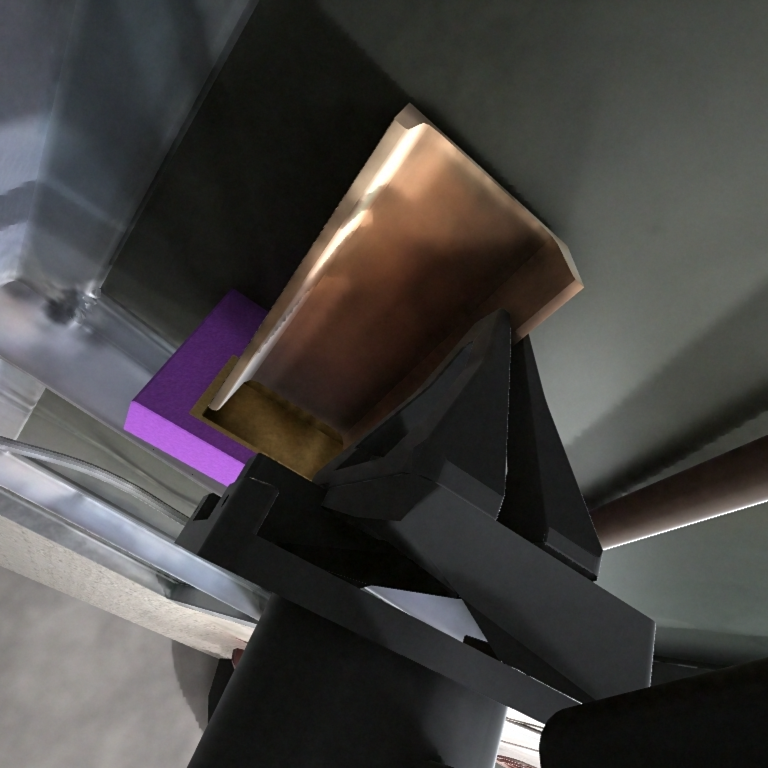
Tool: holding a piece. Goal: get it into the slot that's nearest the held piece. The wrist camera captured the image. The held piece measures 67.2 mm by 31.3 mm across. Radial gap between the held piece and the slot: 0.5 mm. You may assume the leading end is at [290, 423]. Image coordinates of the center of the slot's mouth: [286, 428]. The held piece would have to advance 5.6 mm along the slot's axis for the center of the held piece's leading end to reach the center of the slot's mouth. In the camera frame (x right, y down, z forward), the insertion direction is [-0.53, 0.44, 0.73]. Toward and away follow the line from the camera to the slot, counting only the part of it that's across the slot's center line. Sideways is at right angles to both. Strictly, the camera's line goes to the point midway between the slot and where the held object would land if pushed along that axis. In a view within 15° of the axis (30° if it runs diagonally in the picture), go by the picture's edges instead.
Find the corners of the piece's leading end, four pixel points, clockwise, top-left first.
[239, 362], [358, 437], [343, 486], [207, 406]
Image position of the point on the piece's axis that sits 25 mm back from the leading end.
[318, 392]
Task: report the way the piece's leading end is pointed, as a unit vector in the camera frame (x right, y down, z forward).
[-0.58, 0.57, 0.58]
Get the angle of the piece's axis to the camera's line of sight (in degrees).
43
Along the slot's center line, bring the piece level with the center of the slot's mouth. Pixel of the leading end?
[286, 428]
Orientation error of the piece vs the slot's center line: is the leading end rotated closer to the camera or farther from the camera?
Closer
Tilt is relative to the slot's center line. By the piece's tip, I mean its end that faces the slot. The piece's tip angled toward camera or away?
toward
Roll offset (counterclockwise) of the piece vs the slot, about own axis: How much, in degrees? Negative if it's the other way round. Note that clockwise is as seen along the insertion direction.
1
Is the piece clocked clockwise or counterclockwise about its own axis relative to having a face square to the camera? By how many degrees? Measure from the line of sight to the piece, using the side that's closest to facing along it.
12 deg counterclockwise
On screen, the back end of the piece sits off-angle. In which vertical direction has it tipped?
Up
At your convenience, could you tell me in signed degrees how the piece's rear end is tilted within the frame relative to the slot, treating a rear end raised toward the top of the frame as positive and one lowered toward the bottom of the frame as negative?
+3°
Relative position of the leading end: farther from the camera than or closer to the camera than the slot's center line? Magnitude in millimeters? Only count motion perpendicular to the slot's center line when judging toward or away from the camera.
0.2 mm closer
